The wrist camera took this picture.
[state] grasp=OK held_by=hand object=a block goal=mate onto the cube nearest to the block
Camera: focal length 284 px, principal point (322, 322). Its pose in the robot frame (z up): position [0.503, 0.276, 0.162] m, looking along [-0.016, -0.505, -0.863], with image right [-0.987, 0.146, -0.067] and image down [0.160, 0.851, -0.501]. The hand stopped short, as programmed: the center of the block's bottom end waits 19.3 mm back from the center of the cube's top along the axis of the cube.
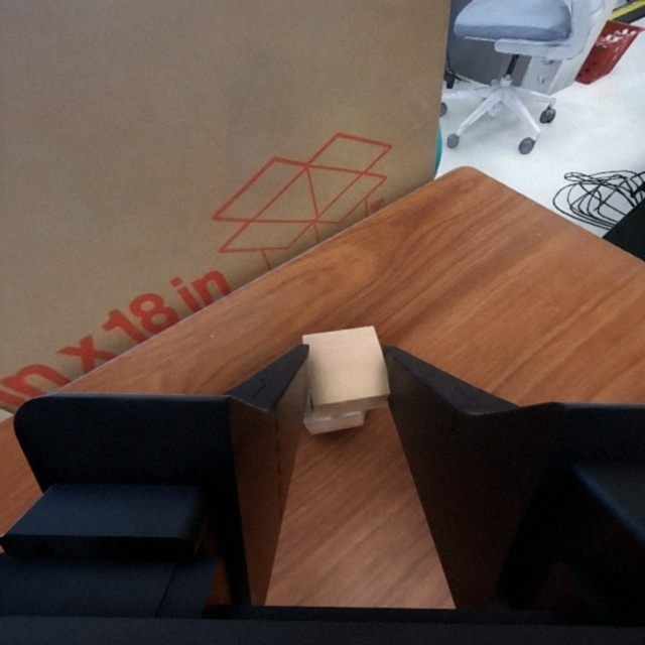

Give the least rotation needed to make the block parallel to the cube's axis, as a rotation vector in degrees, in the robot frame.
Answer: [-3, 5, 0]
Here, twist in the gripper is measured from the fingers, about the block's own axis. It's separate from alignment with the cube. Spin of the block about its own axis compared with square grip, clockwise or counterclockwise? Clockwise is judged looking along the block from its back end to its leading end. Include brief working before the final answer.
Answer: Across its leading end, its midline runs from (307, 384) to (376, 373)
Square in the fingers, that would run from (307, 378) to (377, 379)
So it's rolled about 10° counterclockwise
Answer: counterclockwise
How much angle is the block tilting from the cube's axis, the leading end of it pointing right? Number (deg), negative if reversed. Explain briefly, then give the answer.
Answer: Leading end at (342, 378)
10 mm back along its center line: (344, 368)
If it were straight, that would be at (342, 370)
The difference has a component of 2.3 px right
At about 2.63 px/mm, that's 2.3 / 2.63 = 0.9 mm
Its back end leans asin(0.9 / 10) = 5° that way, so its leading end points left
Answer: -5
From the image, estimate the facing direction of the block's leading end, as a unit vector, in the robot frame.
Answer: [0.09, 0.05, -0.99]
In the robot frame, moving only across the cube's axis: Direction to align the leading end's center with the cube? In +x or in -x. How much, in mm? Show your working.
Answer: Move right ≈ -6.1 mm, along [-1.00, 0.09, 0.00]
Move away from the camera ≈ 2.7 mm, along [-0.09, -1.00, 0.00]
x: -6.1 × -1.0 + 2.7 × -0.09 = 5.9 mm
Answer: +x, 5.9 mm
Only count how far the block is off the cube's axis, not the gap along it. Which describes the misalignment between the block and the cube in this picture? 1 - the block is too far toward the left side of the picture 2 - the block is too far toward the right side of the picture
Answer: 2
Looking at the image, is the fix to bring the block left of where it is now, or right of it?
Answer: The fix is to bring it left.
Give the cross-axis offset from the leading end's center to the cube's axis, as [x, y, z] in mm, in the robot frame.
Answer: [5.9, -3.2, 0.0]
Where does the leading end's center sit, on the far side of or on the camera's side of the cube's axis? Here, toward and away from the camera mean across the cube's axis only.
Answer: camera's side
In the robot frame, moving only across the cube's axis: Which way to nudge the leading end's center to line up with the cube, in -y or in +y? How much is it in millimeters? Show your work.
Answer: Move right ≈ -6.1 mm, along [-1.00, 0.09, 0.00]
Move away from the camera ≈ 2.7 mm, along [-0.09, -1.00, 0.00]
y: -6.1 × 0.09 + 2.7 × -1.0 = -3.2 mm
Answer: -y, 3.2 mm
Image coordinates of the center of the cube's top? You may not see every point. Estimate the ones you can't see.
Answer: (329, 387)
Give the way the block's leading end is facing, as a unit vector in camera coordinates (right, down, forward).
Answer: [-0.02, 0.55, 0.83]
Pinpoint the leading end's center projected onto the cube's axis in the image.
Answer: (327, 373)
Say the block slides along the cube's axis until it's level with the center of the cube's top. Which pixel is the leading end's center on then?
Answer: (342, 392)
